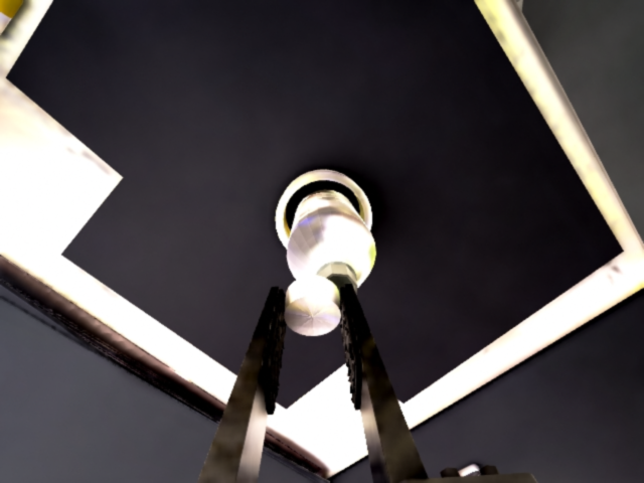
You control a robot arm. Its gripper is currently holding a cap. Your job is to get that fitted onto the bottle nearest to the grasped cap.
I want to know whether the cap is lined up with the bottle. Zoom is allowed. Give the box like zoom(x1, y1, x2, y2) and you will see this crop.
zoom(250, 200, 390, 340)
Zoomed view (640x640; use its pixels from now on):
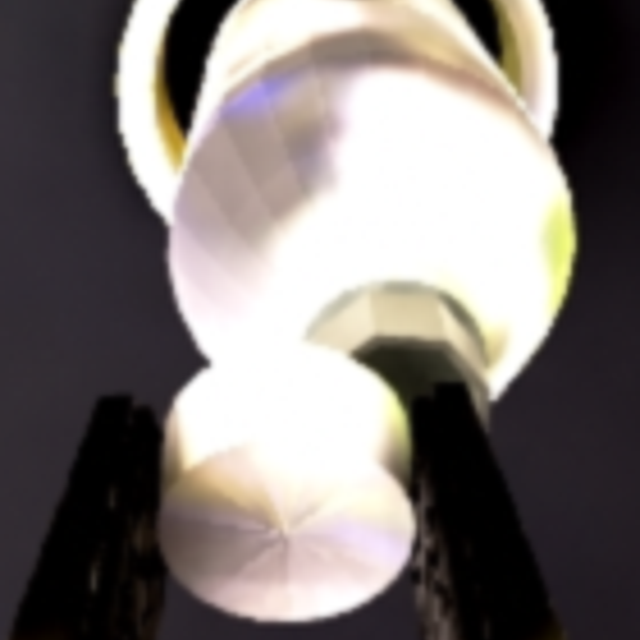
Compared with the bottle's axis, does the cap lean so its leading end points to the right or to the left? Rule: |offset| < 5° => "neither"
neither
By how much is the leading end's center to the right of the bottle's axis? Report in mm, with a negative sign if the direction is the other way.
-14.1
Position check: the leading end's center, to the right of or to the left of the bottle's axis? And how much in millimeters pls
14.1 mm left
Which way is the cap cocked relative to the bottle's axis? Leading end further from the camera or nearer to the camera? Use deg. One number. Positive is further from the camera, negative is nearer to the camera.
-12
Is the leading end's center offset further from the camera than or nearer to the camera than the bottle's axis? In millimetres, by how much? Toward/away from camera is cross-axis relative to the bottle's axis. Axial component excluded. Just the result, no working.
3.1 mm nearer
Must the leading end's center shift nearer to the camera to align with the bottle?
no
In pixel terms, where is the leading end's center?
[287, 429]
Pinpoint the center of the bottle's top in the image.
[401, 415]
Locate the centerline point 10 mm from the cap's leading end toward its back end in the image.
[286, 490]
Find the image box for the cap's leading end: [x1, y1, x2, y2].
[170, 336, 404, 513]
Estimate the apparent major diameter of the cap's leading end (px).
234
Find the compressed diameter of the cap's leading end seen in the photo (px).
176
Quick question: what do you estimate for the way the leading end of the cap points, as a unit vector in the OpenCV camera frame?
[-0.02, -0.52, 0.85]
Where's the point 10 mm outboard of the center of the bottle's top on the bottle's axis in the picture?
[409, 459]
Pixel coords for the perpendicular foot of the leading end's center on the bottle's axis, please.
[406, 441]
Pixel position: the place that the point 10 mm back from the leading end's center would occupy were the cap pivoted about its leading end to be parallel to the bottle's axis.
[287, 476]
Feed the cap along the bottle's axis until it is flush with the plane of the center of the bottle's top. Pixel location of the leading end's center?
[287, 403]
